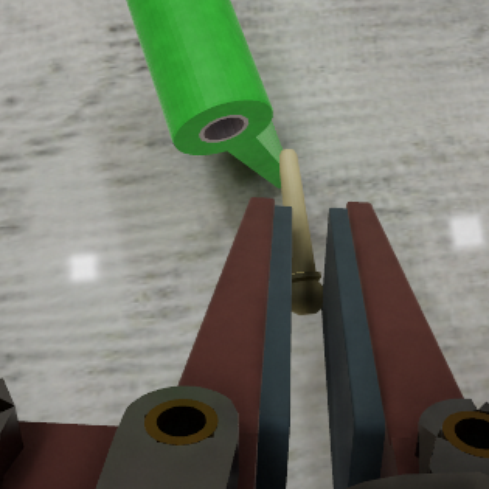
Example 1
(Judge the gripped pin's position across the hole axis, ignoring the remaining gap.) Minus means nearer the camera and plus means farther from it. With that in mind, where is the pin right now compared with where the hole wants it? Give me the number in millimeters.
-3 mm
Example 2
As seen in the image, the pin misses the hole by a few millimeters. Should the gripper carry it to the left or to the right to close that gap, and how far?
To the left, 10 mm
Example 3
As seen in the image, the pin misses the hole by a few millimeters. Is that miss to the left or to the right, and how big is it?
To the right, 10 mm
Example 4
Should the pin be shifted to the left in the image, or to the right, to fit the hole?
It should be shifted to the left.
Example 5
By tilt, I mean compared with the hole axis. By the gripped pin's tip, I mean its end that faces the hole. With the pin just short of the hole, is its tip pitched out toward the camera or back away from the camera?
Out toward the camera
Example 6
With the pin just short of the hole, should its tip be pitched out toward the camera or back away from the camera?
Back away from the camera
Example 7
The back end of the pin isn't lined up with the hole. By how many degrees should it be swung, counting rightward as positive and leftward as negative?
+13.3°
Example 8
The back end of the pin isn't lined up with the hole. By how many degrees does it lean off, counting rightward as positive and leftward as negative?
-13.3°
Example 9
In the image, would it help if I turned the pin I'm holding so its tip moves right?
No
